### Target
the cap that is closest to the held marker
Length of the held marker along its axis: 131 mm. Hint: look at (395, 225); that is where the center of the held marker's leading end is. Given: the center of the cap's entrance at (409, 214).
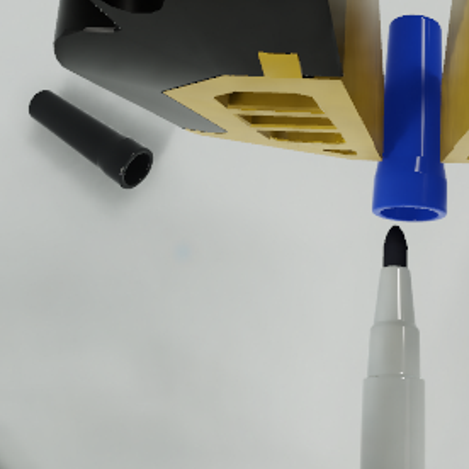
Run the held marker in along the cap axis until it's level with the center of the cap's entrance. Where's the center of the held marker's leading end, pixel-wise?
(395, 216)

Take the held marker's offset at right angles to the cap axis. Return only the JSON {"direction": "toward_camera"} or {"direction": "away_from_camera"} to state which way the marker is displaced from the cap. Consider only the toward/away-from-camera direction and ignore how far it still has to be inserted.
{"direction": "away_from_camera"}

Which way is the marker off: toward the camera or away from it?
Away from the camera, 2.3 mm.

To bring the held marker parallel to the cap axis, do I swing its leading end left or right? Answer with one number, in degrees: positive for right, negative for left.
+1

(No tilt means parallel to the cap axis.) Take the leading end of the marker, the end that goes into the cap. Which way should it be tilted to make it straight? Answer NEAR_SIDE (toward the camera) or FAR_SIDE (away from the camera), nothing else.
NEAR_SIDE

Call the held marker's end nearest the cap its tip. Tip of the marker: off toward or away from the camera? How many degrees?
Away, 9°
